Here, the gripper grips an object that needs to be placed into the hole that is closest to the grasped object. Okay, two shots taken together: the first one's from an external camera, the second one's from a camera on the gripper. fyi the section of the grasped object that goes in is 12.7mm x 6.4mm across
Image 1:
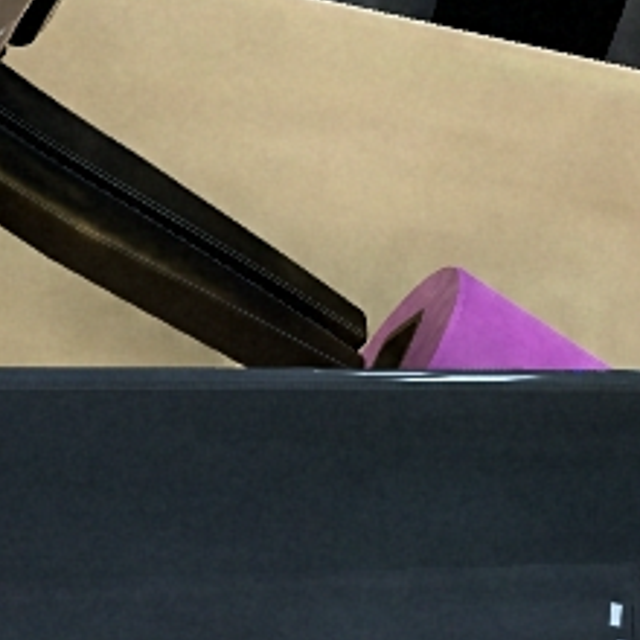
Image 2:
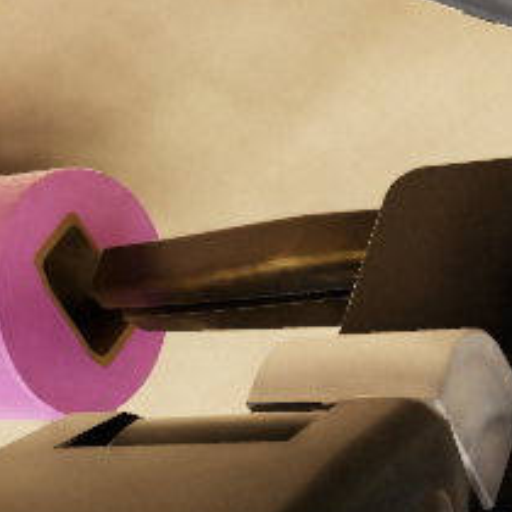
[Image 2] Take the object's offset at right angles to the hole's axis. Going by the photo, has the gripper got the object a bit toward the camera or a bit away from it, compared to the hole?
A bit away from the camera, 2.3 mm.
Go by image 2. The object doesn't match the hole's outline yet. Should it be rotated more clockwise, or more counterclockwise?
It should be rotated more clockwise.
